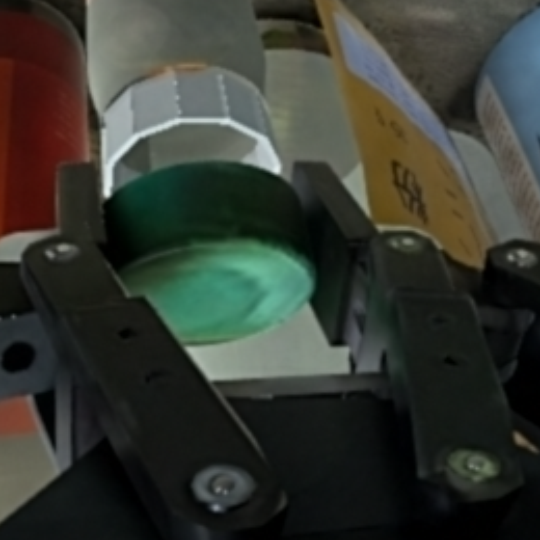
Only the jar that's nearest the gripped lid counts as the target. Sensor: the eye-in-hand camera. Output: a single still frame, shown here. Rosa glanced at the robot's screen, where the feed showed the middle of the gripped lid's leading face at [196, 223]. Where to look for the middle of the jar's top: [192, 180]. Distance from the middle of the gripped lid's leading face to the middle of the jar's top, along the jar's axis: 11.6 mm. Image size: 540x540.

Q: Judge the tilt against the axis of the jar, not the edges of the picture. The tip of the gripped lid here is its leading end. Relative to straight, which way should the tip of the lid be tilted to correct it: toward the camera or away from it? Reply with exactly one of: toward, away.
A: away

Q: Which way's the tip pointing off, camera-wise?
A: Toward the camera.
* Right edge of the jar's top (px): [280, 168]
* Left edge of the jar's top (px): [104, 191]
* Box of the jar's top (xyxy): [103, 117, 279, 234]
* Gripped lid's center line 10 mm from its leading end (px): [202, 266]
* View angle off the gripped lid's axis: 56°
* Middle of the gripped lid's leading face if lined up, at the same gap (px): [197, 224]
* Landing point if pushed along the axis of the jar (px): [190, 178]
